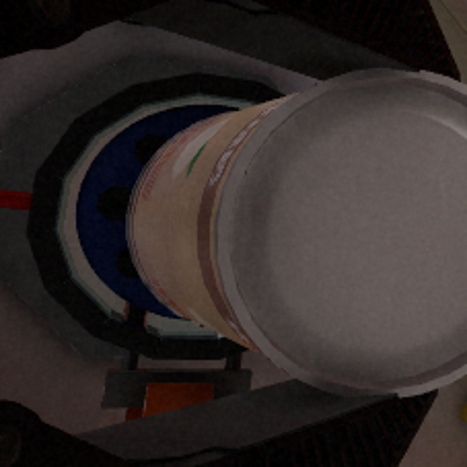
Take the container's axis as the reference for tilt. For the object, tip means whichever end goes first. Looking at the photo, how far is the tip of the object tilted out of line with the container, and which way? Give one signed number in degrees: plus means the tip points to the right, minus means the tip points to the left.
-8°

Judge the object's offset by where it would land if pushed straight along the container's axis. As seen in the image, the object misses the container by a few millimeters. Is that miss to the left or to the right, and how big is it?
To the right, 11.9 mm

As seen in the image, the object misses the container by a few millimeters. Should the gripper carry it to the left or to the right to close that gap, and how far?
To the left, 11.9 mm

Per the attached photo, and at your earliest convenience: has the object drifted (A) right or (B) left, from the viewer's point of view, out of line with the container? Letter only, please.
A

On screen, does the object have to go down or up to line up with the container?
Up

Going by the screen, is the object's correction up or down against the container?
The correction is up on the screen.
